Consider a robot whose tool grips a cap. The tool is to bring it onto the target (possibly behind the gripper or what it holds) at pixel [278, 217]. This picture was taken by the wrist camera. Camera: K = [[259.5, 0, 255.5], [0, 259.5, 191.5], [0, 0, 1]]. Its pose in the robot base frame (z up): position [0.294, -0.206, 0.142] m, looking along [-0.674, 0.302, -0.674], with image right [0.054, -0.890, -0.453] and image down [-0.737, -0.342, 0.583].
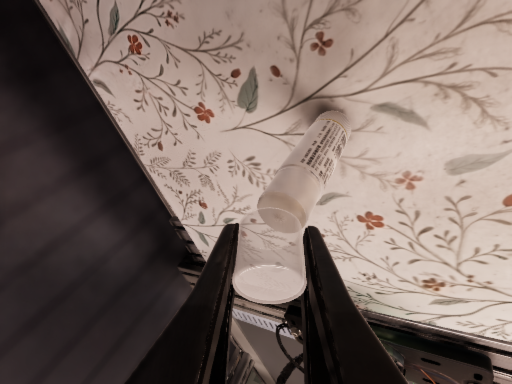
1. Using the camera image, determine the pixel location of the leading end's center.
(269, 230)
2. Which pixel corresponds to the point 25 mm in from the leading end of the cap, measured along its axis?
(268, 285)
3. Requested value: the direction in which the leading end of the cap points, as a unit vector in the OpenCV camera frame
[0.05, -0.64, 0.77]
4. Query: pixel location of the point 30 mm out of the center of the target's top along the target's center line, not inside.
(244, 273)
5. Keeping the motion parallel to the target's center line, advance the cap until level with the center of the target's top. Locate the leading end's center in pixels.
(277, 217)
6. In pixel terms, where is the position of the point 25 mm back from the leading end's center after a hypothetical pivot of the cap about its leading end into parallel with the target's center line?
(239, 279)
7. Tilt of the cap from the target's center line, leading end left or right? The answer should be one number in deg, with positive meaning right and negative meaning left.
-22
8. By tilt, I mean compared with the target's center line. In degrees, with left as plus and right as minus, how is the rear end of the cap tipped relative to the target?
-22°
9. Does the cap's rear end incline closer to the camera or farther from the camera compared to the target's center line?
Closer
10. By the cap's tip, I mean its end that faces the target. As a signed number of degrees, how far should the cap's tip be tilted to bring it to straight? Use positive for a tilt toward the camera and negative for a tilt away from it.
+9°
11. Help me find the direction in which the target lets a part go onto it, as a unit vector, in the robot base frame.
[0.00, 0.00, -1.00]
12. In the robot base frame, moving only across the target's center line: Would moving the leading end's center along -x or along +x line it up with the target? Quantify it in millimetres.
+x, 0.3 mm
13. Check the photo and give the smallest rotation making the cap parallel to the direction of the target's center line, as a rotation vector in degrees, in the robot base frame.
[-24, -3, 0]
